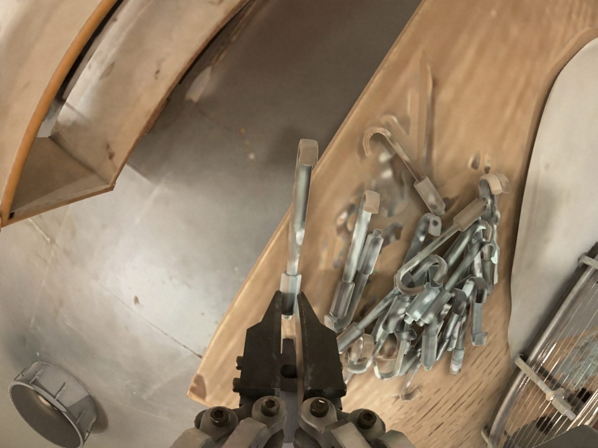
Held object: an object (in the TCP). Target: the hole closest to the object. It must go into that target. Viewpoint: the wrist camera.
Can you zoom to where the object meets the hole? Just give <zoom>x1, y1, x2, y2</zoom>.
<zoom>190, 250, 380, 440</zoom>
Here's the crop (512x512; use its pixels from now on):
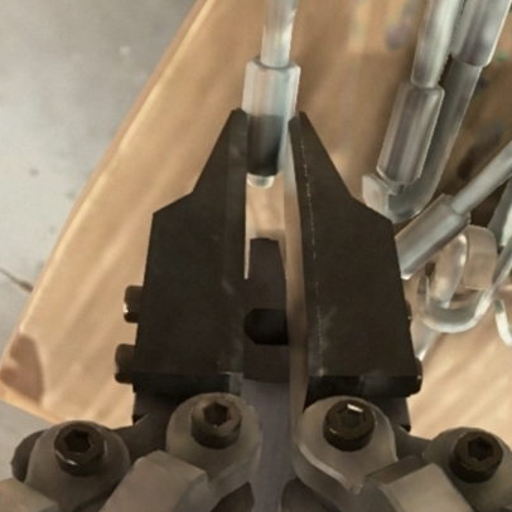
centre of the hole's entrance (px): [270, 326]
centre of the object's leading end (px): [259, 184]
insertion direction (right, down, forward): [-0.10, 0.97, 0.21]
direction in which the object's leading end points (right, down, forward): [-0.12, 0.97, 0.23]

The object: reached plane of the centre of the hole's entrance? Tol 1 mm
no
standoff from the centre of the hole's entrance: 25 mm
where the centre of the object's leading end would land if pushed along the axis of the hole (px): [248, 297]

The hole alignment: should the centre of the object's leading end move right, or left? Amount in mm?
5 mm right

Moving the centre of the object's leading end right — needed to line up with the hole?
yes

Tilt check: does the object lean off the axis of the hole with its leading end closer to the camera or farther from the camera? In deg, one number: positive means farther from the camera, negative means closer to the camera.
1.1

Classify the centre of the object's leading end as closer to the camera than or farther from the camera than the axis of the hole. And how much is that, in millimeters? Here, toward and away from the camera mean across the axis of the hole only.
8 mm farther
